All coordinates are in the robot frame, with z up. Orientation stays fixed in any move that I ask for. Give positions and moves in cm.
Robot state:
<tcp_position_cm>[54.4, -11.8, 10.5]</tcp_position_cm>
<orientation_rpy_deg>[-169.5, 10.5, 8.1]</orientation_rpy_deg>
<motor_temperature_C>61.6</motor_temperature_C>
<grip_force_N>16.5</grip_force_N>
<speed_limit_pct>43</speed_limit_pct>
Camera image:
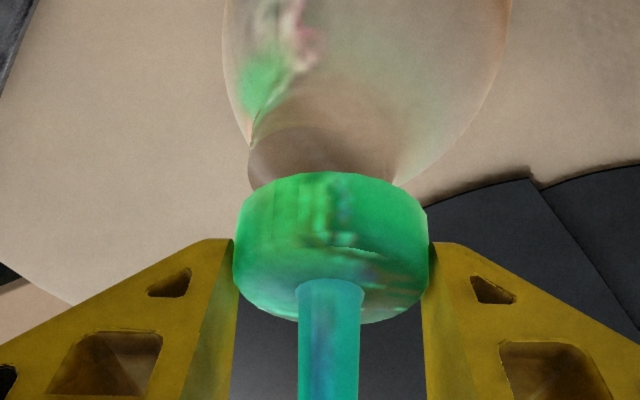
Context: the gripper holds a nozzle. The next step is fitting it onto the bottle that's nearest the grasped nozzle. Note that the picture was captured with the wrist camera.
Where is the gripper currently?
[54.4, -11.8, 10.5]

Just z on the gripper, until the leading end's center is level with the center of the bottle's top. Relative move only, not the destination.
[0.0, 0.0, -0.5]
